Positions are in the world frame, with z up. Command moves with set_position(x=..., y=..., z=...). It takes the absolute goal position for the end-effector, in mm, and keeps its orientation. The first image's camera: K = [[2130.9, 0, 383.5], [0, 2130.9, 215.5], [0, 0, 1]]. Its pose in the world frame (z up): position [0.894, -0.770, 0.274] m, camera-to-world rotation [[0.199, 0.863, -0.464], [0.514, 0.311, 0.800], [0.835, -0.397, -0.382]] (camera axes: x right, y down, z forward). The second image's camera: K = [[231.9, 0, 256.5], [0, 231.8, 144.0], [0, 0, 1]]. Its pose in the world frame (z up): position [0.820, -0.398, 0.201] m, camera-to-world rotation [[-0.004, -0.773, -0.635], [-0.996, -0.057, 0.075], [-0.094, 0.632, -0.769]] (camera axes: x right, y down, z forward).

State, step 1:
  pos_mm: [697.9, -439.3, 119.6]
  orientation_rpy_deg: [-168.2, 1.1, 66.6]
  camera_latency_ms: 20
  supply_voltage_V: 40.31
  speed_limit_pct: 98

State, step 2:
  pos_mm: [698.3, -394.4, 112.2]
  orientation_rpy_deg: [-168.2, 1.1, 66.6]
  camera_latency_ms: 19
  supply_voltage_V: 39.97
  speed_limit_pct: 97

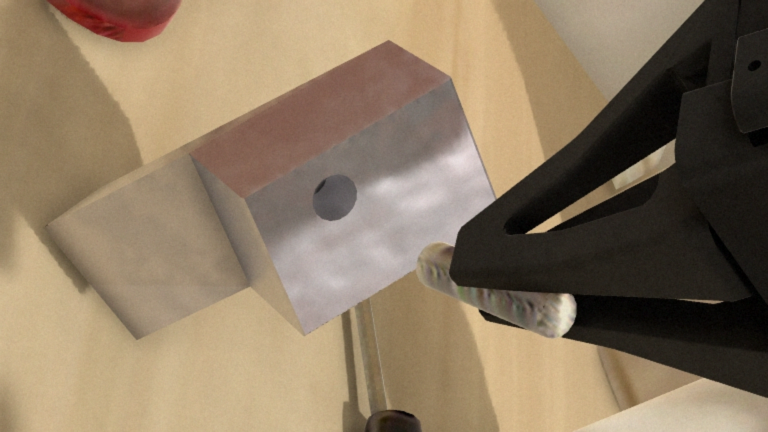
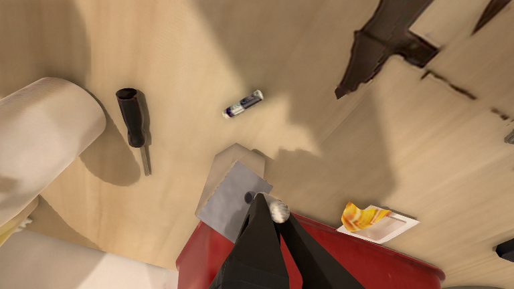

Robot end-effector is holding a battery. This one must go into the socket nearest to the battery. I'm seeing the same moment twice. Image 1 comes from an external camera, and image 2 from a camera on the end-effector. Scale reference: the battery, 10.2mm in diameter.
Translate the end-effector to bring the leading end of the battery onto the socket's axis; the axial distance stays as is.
set_position(x=698.1, y=-398.0, z=110.3)
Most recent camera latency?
19 ms
